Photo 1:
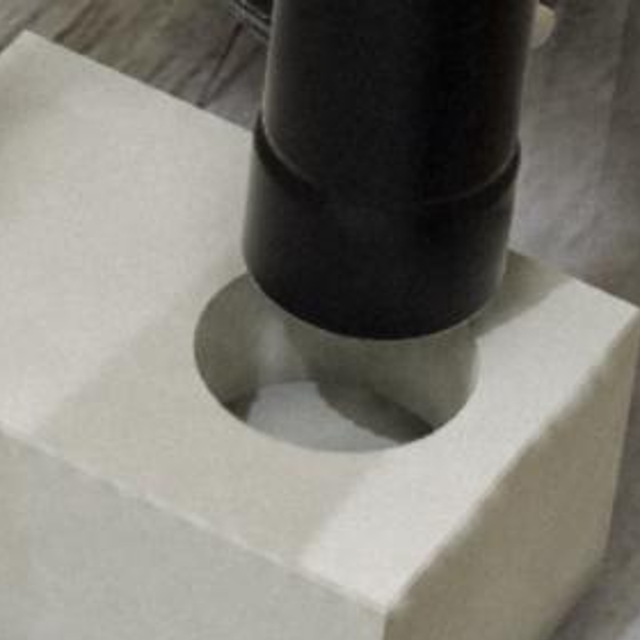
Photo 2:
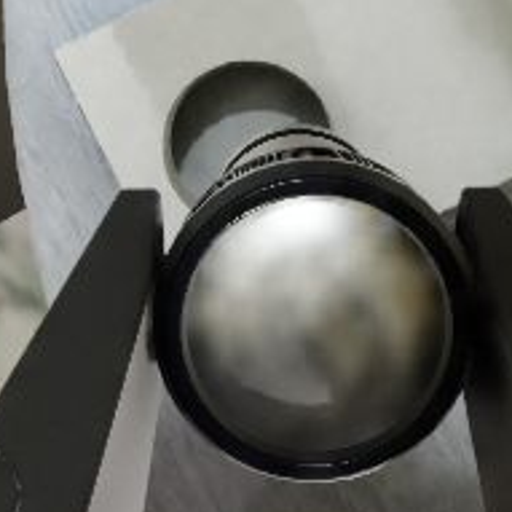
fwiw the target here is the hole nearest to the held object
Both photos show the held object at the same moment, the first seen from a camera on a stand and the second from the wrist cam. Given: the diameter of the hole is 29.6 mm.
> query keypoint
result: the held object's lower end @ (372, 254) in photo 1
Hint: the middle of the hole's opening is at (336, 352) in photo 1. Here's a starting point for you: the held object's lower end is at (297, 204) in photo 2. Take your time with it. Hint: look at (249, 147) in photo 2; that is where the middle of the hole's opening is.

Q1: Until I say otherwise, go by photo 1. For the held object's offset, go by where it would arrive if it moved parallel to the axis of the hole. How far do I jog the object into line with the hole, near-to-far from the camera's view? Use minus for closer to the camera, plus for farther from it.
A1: -12.4 mm
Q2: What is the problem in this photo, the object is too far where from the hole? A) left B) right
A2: B
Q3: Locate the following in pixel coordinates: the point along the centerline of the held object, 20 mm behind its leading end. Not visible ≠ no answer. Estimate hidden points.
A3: (391, 108)
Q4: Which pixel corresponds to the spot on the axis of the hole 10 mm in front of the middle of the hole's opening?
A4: (345, 281)
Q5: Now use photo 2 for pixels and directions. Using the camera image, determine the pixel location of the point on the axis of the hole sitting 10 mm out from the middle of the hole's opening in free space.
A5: (247, 150)
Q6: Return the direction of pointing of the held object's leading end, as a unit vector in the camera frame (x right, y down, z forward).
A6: [-0.06, -0.11, 0.99]
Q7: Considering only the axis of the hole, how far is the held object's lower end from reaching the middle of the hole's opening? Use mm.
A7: 2.9 mm
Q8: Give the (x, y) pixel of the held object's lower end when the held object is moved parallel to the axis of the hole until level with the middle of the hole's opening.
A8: (297, 202)
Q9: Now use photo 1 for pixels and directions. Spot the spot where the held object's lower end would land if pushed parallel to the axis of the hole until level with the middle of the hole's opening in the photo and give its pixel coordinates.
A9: (369, 275)
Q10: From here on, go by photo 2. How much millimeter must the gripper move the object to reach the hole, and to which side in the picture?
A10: 8.2 mm to the left
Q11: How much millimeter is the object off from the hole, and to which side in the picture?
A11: 8.2 mm to the right
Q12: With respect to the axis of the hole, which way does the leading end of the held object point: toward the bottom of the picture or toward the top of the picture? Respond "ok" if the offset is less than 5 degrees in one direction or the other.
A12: ok
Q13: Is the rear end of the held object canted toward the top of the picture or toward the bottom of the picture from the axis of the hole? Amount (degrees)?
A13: 1 degree down
